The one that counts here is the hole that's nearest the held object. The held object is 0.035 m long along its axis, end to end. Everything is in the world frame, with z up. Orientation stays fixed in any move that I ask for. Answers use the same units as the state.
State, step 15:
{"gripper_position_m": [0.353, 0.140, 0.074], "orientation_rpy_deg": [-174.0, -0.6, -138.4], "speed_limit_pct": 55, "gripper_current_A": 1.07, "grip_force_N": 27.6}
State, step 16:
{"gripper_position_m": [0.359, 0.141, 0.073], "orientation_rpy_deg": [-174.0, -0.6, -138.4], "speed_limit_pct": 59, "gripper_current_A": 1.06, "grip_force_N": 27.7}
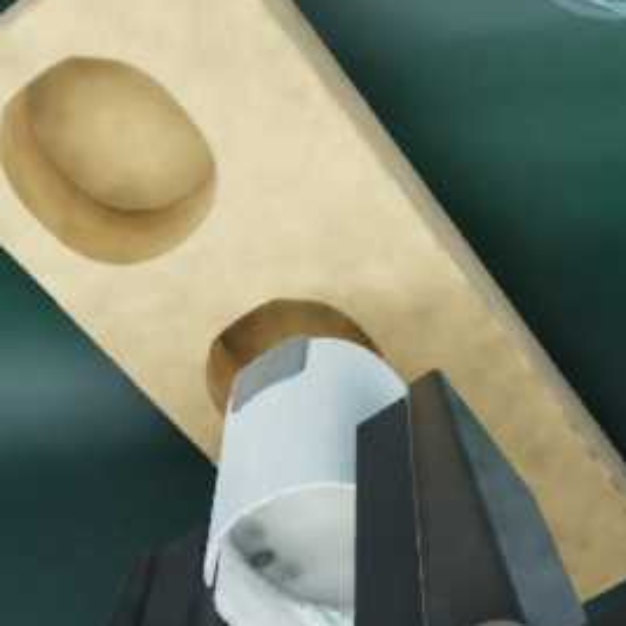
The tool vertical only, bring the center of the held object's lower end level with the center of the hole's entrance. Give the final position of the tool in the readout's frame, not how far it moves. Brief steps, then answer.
Now at [0.359, 0.141, 0.073]
Move by [0.000, 0.000, -0.022]
x: 0.359 + 0.000 = 0.359
y: 0.141 + 0.000 = 0.141
z: 0.073 - 0.022 = 0.051
=> [0.359, 0.141, 0.051]
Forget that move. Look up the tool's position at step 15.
[0.353, 0.140, 0.074]
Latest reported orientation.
[-174.0, -0.6, -138.4]
